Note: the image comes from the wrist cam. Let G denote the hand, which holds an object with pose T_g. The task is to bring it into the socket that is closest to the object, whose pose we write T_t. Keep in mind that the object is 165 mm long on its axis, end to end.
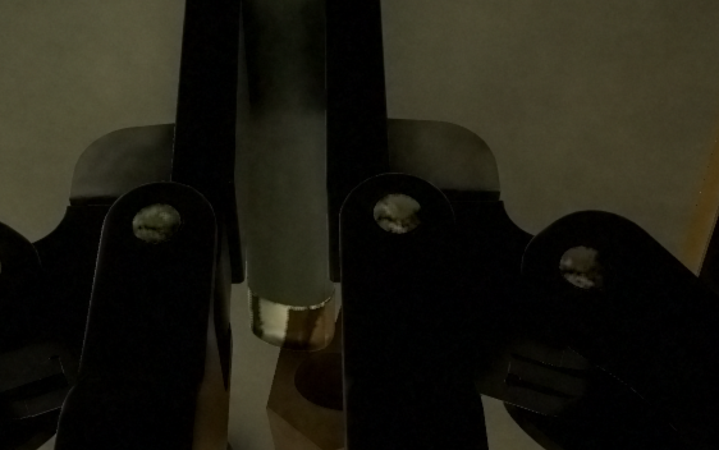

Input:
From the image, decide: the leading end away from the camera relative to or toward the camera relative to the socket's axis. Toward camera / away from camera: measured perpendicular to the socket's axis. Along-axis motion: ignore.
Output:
away
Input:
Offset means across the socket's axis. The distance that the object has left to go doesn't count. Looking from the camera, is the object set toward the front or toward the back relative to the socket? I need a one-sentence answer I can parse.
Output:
It is set toward the back.
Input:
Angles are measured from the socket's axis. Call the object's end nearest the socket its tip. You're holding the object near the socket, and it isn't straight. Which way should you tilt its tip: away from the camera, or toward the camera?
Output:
toward
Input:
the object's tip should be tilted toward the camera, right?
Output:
yes
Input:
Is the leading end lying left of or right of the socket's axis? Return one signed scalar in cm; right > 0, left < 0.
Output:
-0.76
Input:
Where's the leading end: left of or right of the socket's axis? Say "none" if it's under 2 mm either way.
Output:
left
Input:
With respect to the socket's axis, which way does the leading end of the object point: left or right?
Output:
left
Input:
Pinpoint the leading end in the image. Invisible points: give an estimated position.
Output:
(291, 330)
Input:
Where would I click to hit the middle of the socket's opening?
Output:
(340, 381)
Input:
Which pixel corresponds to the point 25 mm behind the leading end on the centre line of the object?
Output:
(290, 255)
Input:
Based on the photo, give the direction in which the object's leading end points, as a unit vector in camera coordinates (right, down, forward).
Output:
[0.03, 0.67, 0.74]
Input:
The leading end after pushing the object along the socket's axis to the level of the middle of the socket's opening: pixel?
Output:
(292, 333)
